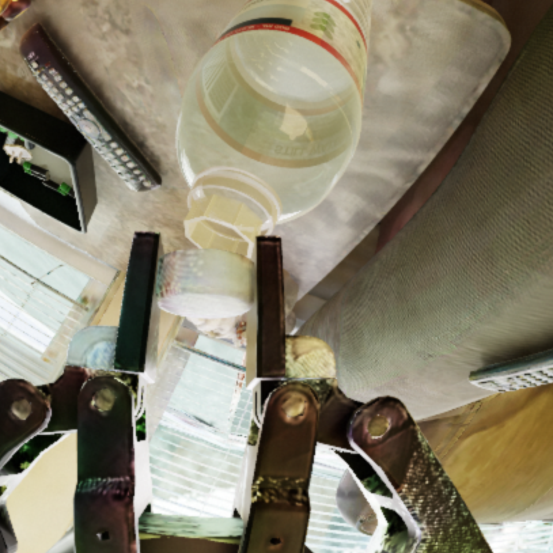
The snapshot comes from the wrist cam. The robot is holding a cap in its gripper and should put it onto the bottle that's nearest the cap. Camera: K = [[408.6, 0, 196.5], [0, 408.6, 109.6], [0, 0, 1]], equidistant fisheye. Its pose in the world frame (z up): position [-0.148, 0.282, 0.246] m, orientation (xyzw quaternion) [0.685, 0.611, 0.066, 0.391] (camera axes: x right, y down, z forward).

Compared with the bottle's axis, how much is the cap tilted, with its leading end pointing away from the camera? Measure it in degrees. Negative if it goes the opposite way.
0

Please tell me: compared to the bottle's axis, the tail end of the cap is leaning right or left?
right

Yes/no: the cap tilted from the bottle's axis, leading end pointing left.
yes

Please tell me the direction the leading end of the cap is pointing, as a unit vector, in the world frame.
[-0.15, -0.31, -0.94]

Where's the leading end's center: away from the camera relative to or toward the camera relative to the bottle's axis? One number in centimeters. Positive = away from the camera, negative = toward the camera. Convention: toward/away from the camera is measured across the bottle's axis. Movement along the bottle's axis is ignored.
0.09

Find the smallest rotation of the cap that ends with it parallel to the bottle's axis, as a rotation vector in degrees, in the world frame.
[18, -9, 0]
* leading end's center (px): [205, 268]
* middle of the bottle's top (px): [218, 240]
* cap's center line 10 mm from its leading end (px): [203, 303]
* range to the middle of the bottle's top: 11.4 cm
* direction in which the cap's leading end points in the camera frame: [0.05, -0.71, 0.70]
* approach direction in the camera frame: [0.39, -0.62, 0.69]
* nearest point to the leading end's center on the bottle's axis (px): [205, 267]
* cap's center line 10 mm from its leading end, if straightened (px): [190, 300]
